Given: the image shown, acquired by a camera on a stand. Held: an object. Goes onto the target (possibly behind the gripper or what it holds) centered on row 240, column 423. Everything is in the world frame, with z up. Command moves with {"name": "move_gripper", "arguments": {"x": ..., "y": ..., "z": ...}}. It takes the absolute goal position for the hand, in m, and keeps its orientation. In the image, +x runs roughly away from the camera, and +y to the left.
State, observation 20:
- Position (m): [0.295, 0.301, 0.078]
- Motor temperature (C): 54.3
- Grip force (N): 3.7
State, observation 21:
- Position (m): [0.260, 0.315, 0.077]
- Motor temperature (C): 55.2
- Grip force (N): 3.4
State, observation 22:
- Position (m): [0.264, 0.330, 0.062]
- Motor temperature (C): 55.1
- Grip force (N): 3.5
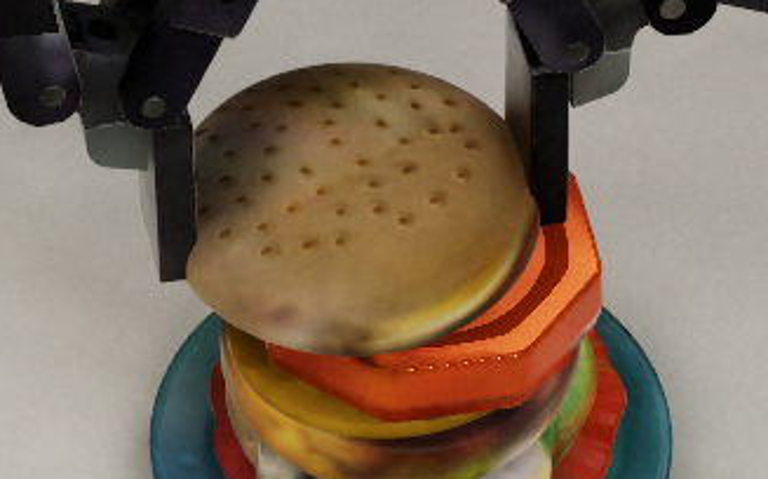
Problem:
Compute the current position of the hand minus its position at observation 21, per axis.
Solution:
[0.004, 0.015, -0.015]

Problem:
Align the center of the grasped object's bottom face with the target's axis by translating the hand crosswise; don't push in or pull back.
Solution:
{"name": "move_gripper", "arguments": {"x": 0.264, "y": 0.317, "z": 0.062}}

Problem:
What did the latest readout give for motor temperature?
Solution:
55.1 C
